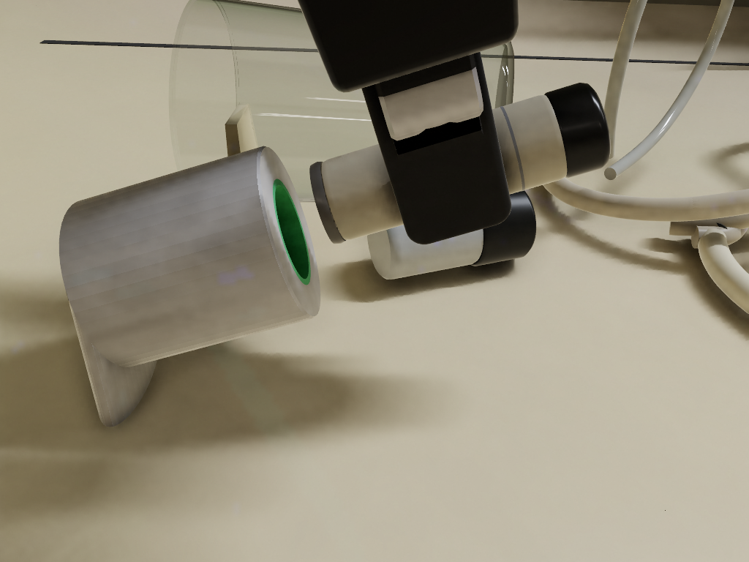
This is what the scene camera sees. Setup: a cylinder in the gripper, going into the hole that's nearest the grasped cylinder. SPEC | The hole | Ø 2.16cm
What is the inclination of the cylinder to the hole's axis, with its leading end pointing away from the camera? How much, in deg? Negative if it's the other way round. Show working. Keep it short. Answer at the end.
Leading end at (322, 204)
50 mm back along its center line: (549, 137)
If it were straight, that would be at (549, 140)
The difference has a component of 0.6 px toward the camera
At about 0.81 px/mm, that's 0.6 / 0.81 = 0.7 mm
Its back end leans asin(0.7 / 50) = 1° that way, so its leading end points away from the camera
Final answer: 1
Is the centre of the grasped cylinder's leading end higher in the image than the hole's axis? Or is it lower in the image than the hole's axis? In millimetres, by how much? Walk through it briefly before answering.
Leading end at (322, 204), hole at (292, 232)
Gap along the axis ≈ 8.5 mm
Pushed straight in, it lands at (285, 215)
Its miss has a component of 18.0 px up in the image
Scale that way ≈ 4.56 px/mm
Offset = 18.0 / 4.56 = 3.9 mm
Final answer: higher, 3.9 mm
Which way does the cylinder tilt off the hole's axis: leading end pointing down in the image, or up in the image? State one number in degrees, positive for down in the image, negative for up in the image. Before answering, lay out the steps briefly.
Leading end at (322, 204)
50 mm back along its center line: (549, 137)
If it were straight, that would be at (549, 140)
The difference has a component of 2.3 px up in the image
At about 4.83 px/mm, that's 2.3 / 4.83 = 0.5 mm
Its back end leans asin(0.5 / 50) = 1° that way, so its leading end points down in the image
Final answer: 1
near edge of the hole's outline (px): (282, 235)
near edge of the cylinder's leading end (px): (315, 206)
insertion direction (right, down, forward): [-0.96, 0.26, 0.12]
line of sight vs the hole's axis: 78 deg
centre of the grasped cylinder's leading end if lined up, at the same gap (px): (329, 221)
